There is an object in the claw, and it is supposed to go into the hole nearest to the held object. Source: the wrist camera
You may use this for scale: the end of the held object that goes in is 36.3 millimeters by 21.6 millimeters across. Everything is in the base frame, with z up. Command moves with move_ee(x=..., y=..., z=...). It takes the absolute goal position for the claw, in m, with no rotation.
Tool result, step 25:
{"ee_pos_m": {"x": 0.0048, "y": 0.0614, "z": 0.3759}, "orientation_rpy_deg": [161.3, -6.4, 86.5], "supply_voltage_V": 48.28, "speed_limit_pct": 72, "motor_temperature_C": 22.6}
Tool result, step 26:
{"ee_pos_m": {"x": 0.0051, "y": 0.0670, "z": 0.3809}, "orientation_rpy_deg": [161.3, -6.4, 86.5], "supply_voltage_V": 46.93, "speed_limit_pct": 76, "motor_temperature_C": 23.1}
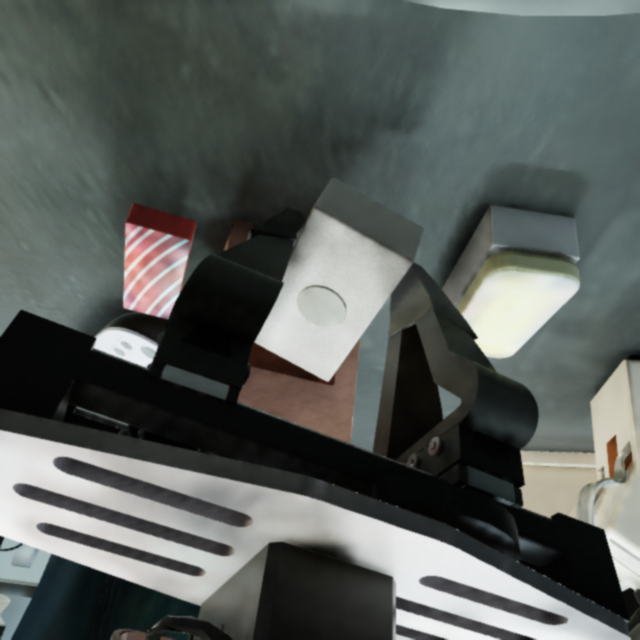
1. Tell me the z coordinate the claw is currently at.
0.3809
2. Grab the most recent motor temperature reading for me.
23.1 C
